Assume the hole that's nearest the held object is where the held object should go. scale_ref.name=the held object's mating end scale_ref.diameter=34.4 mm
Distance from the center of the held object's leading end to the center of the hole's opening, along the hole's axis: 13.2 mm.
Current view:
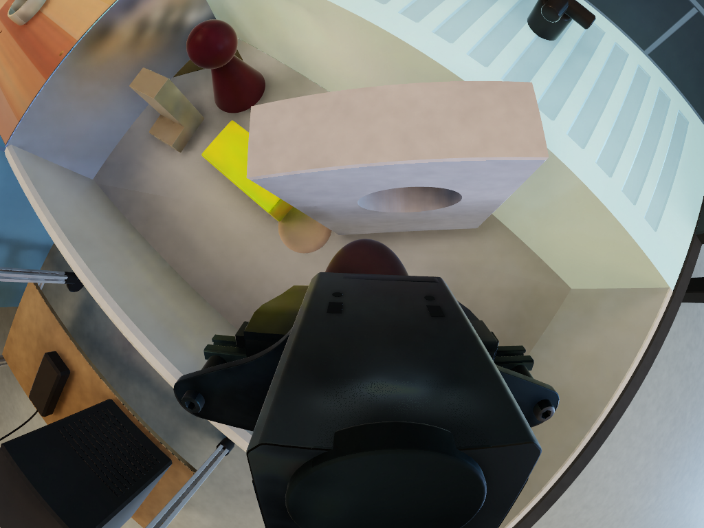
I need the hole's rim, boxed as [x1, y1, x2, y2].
[357, 186, 461, 212]
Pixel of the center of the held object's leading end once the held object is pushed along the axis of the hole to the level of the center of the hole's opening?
[363, 209]
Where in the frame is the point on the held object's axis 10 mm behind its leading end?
[365, 264]
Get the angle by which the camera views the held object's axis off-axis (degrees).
68°
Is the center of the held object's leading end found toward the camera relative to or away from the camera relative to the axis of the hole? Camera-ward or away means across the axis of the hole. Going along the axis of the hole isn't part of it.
Away
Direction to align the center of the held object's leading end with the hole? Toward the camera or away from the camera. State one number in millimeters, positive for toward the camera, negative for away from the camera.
10.6
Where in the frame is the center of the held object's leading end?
[364, 241]
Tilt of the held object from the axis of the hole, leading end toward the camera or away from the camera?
Away
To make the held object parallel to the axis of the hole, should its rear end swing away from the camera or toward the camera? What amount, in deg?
Away, 15°
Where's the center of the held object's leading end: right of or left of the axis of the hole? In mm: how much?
Left, 18.8 mm
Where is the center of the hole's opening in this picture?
[409, 201]
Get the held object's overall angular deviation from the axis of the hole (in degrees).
15°
